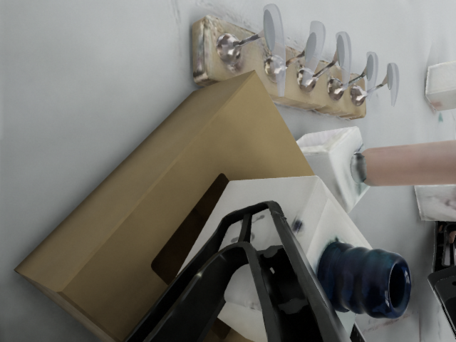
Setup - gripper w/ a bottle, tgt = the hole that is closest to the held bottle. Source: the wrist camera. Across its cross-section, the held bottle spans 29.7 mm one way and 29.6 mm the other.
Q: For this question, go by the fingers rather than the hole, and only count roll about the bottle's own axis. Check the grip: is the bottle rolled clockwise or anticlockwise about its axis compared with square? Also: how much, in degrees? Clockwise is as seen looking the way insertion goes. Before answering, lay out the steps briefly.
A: Across its leading end, its midline runs from (210, 313) to (259, 212)
Square in the fingers, that would run from (206, 309) to (263, 216)
So it's rolled about 7° anticlockwise
So: 7° anticlockwise
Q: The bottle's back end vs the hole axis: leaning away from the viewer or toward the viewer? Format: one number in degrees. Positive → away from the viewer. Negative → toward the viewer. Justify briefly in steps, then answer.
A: Leading end at (237, 259)
30 mm back along its center line: (342, 276)
If it were straight, that would be at (342, 276)
The difference has a component of 0.5 px toward the viewer
At about 2.61 px/mm, that's 0.5 / 2.61 = 0.2 mm
Its back end leans asin(0.2 / 30) = 0° that way
So: 0
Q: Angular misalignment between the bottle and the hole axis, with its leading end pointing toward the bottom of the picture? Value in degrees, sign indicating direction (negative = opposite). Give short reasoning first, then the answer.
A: Leading end at (237, 259)
30 mm back along its center line: (342, 276)
If it were straight, that would be at (342, 276)
The difference has a component of 0.1 px toward the top of the picture
At about 5.18 px/mm, that's 0.1 / 5.18 = 0.0 mm
Its back end leans asin(0.0 / 30) = 0° that way
So: 0
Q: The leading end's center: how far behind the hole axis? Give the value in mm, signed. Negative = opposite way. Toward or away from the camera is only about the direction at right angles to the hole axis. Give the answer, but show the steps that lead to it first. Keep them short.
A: Leading end at (237, 259), hole at (222, 255)
Gap along the axis ≈ 3.1 mm
Pushed straight in, it lands at (229, 258)
Its miss has a component of 6.8 px away from the viewer
Scale that way ≈ 2.77 px/mm
Offset = 6.8 / 2.77 = 2.5 mm
So: 2.5
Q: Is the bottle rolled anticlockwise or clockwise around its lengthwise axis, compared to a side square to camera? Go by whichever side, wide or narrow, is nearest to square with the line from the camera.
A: Clockwise
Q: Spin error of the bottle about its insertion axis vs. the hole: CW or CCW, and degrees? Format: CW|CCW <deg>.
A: CCW 8
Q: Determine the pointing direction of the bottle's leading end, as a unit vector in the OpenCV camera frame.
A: [-0.68, 0.06, 0.73]
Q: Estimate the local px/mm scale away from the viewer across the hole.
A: 2.8
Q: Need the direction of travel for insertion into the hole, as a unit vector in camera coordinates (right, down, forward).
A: [-0.68, 0.06, 0.73]
